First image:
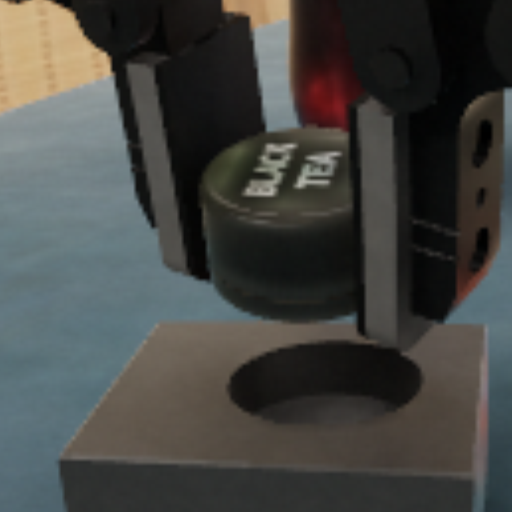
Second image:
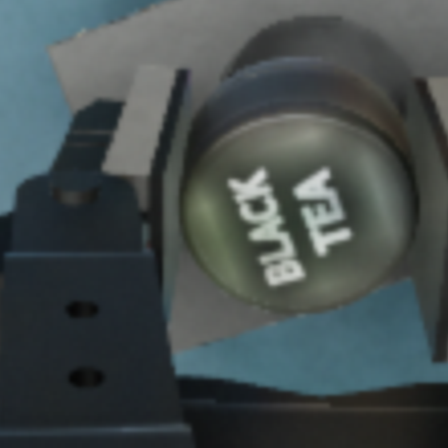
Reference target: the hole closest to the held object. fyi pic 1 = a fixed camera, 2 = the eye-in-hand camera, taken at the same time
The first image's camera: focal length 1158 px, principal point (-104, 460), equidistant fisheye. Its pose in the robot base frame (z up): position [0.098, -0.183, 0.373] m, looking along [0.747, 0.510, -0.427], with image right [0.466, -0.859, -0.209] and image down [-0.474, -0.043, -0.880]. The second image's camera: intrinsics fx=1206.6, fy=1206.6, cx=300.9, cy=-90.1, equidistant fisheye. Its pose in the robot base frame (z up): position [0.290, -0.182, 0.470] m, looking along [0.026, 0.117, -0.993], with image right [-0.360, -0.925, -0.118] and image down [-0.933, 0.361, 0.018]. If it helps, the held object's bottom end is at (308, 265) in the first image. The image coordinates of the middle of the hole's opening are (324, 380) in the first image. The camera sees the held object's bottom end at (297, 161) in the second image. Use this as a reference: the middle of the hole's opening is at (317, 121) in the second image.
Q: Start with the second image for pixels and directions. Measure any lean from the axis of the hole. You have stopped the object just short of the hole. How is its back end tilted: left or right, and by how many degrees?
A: Right, 7°

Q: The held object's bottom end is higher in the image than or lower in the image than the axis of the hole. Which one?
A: lower

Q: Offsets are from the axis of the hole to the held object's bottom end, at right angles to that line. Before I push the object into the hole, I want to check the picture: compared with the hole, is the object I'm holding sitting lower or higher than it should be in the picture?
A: lower

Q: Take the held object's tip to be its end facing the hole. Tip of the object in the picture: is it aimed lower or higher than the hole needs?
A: higher

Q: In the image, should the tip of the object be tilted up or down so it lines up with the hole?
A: down

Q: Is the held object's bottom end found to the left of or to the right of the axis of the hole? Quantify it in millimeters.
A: 0 mm
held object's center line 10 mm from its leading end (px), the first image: (302, 207)
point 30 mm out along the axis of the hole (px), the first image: (310, 194)
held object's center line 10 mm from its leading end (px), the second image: (298, 195)
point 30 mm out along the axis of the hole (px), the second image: (291, 167)
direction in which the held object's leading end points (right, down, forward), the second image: [-0.01, -0.23, 0.97]
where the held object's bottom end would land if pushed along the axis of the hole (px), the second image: (313, 132)
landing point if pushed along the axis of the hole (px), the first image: (316, 384)
